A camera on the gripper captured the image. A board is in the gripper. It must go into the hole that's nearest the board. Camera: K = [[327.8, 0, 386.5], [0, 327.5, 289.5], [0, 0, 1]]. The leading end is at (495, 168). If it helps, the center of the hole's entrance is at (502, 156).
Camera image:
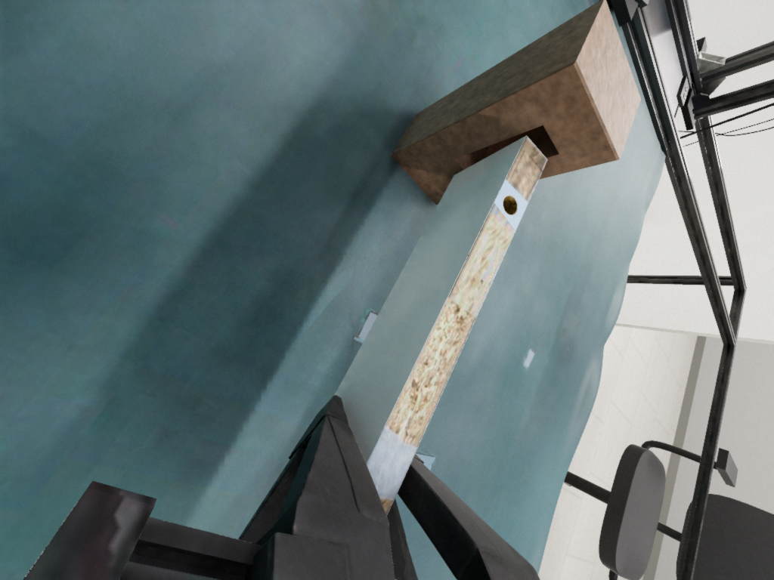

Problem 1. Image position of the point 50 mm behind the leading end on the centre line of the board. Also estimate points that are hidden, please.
(457, 244)

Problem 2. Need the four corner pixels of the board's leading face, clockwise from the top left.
(454, 175), (526, 135), (547, 159), (472, 192)

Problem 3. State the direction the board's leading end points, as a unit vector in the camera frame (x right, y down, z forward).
[0.46, -0.85, 0.26]

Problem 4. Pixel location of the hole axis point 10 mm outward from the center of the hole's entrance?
(495, 170)

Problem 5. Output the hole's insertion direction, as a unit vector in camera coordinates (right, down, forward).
[0.46, -0.84, 0.28]

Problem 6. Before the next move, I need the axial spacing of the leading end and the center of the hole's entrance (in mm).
7 mm

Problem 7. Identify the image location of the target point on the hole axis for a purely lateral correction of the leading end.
(497, 166)

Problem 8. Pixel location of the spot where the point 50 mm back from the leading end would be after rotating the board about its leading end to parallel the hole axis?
(457, 244)

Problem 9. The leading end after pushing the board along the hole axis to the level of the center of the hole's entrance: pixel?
(500, 158)

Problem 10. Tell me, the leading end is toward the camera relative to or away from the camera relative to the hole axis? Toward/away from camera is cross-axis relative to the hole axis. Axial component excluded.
Away

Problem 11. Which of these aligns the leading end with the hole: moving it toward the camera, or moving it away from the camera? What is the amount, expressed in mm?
Toward, 2 mm

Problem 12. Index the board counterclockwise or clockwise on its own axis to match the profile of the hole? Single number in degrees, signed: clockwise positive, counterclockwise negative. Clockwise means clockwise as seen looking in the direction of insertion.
+9

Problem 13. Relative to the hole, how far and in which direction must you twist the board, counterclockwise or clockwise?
Twist it 9° clockwise.

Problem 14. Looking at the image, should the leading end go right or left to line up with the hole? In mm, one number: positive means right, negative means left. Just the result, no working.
0

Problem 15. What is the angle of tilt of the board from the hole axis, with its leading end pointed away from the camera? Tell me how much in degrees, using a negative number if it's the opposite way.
-1

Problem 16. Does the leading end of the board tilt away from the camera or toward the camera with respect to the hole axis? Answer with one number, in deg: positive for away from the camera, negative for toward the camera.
-1
